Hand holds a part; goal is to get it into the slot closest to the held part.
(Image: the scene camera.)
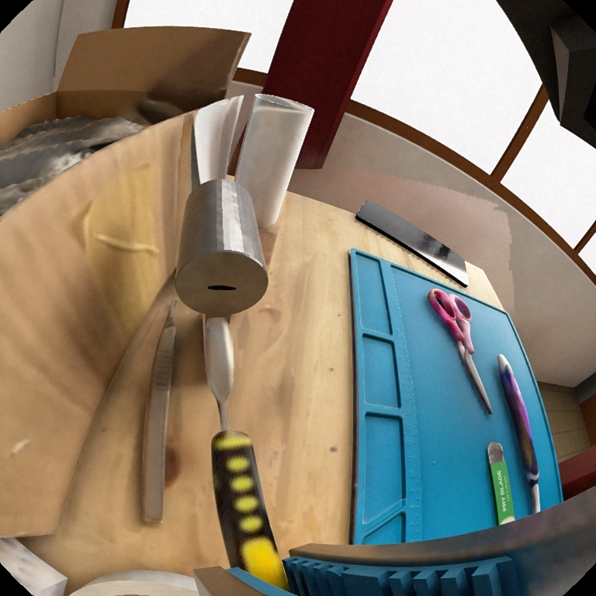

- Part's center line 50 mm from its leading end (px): (241, 491)
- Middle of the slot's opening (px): (222, 287)

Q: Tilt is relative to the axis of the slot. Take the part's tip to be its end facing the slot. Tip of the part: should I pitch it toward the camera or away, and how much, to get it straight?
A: Toward, 3°

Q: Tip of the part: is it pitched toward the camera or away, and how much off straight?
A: Away, 3°
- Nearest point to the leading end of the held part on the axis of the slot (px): (223, 307)
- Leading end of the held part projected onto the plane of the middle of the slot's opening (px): (215, 297)

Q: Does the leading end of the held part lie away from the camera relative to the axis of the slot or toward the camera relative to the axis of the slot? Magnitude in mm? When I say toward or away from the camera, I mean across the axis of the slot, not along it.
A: Away, 4.6 mm

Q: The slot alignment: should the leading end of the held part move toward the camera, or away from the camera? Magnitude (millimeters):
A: Toward, 4.6 mm
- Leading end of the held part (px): (216, 317)
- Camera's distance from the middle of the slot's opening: 8.6 cm
